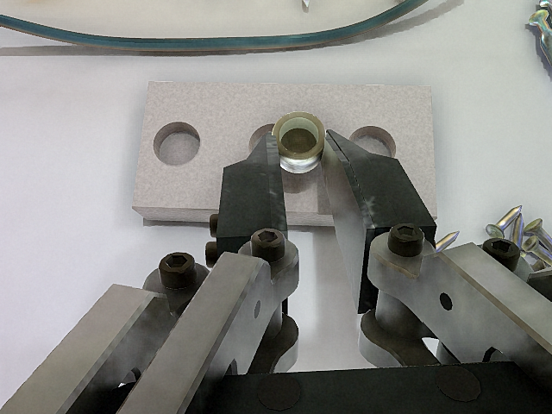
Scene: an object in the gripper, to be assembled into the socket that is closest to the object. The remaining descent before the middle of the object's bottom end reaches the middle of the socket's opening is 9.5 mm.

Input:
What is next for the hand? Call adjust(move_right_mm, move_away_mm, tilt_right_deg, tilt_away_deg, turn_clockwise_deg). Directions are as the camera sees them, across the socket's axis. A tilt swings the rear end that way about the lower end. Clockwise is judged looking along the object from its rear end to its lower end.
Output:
adjust(-7.6, 6.8, -1, -1, 0)
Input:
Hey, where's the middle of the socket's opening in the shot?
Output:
[272, 145]
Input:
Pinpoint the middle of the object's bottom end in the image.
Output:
[298, 152]
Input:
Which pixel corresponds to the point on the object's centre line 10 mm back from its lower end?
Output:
[298, 137]
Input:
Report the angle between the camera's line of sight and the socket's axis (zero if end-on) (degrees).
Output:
23°
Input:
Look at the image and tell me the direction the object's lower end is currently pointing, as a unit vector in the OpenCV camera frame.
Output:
[0.03, 0.29, 0.96]
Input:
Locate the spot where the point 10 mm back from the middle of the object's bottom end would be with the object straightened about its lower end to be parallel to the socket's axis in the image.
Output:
[298, 138]
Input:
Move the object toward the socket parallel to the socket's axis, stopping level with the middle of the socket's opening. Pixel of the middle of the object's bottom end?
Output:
[298, 163]
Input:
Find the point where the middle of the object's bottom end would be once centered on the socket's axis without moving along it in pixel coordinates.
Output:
[271, 133]
